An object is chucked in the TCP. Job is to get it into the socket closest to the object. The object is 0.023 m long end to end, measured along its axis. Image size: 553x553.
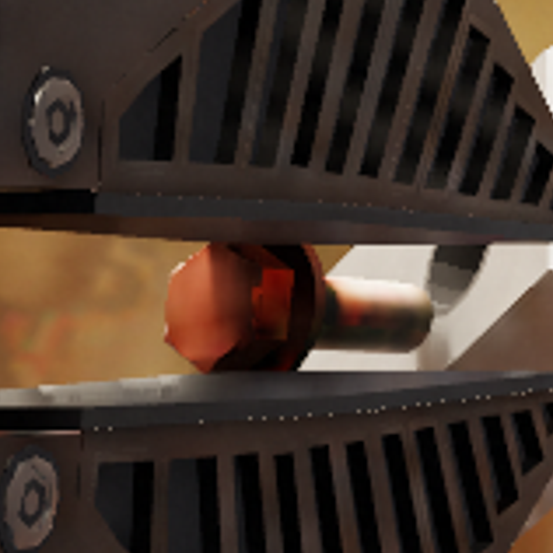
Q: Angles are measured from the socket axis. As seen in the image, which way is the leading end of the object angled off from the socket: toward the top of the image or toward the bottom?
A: top
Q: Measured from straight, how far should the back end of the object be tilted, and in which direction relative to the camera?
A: 27.7°, away from the camera
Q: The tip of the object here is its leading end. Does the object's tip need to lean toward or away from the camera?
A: It needs to lean toward the camera.
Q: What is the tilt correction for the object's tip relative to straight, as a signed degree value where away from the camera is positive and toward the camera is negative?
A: -27.7°
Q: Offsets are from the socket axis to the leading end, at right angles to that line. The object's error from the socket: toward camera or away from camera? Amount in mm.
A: Toward camera, 1.2 mm.
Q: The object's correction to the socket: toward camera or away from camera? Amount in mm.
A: Away from camera, 1.2 mm.
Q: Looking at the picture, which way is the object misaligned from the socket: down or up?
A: Down
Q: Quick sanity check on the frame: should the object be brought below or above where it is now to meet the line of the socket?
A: Above
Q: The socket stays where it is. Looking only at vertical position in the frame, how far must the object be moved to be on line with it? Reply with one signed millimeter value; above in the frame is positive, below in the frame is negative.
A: +6.2 mm
